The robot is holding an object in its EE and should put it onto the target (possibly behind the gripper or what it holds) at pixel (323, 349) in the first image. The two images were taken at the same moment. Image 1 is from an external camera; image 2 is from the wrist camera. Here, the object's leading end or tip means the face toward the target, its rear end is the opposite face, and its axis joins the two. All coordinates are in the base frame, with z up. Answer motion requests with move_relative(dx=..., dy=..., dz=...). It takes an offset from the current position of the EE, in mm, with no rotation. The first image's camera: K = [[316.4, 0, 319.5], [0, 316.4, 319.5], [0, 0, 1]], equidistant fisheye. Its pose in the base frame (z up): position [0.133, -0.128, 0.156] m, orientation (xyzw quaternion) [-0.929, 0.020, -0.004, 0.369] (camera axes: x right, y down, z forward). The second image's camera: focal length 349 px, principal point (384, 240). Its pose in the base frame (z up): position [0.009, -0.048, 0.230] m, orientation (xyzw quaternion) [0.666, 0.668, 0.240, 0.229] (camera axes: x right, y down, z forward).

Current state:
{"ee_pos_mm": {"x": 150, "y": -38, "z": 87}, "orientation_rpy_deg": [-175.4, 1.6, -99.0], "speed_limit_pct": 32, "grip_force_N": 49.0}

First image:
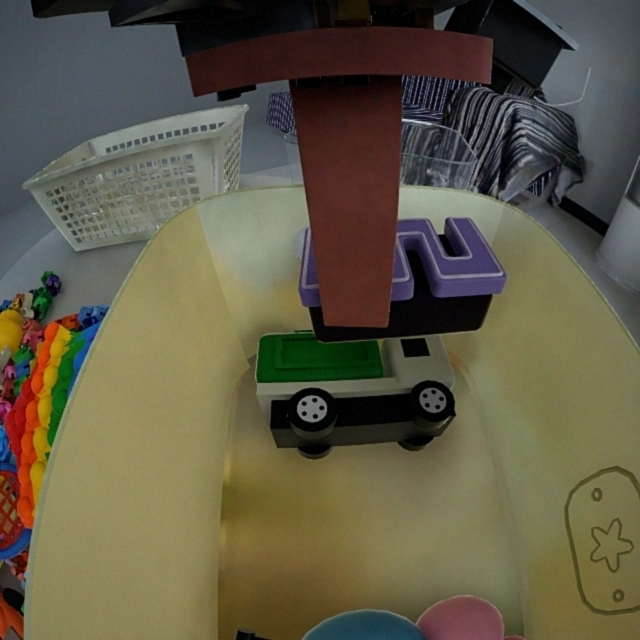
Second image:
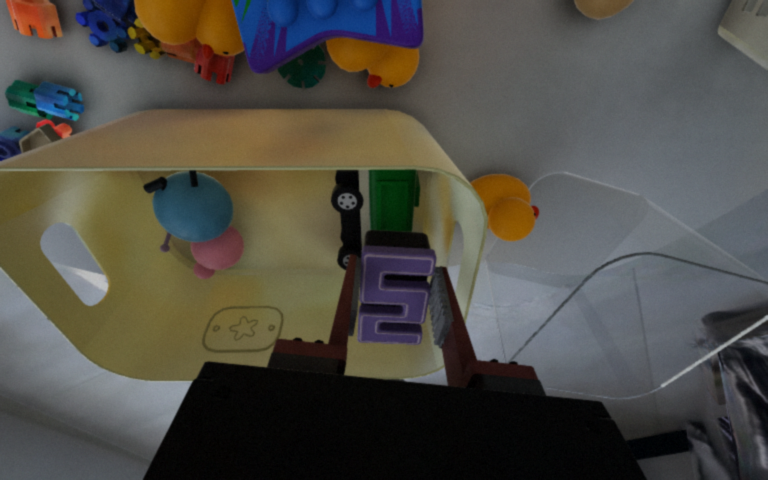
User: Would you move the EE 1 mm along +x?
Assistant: move_relative(dx=1, dy=0, dz=0)
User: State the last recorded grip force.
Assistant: 49.0 N
